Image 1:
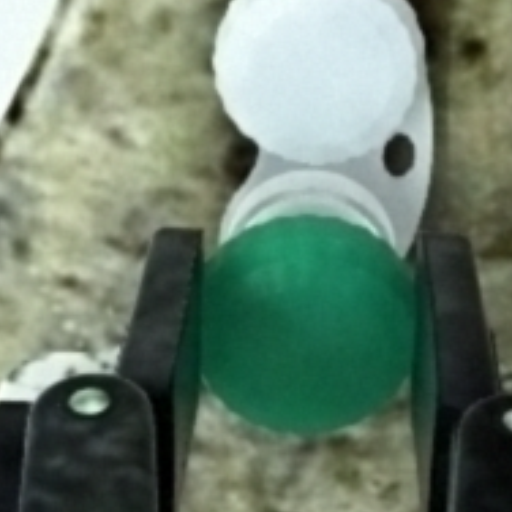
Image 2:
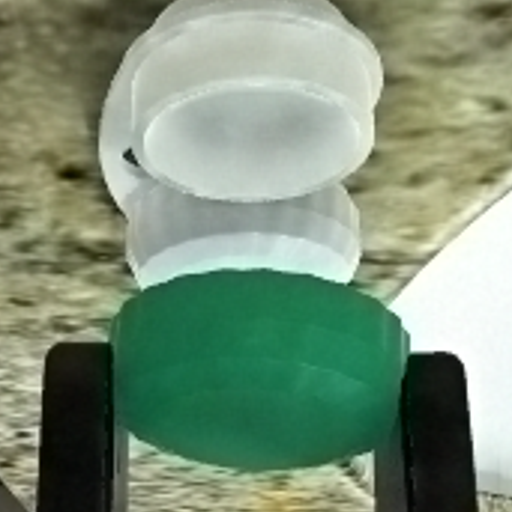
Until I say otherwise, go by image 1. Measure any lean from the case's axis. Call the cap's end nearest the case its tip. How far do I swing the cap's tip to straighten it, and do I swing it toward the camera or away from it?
6°, away from the camera
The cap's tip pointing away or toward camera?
toward
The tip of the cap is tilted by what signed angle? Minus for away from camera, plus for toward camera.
+6°
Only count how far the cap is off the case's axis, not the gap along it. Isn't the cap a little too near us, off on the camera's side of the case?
Yes
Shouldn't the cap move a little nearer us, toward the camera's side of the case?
No
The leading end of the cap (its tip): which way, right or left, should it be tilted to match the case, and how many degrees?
Right, 5°
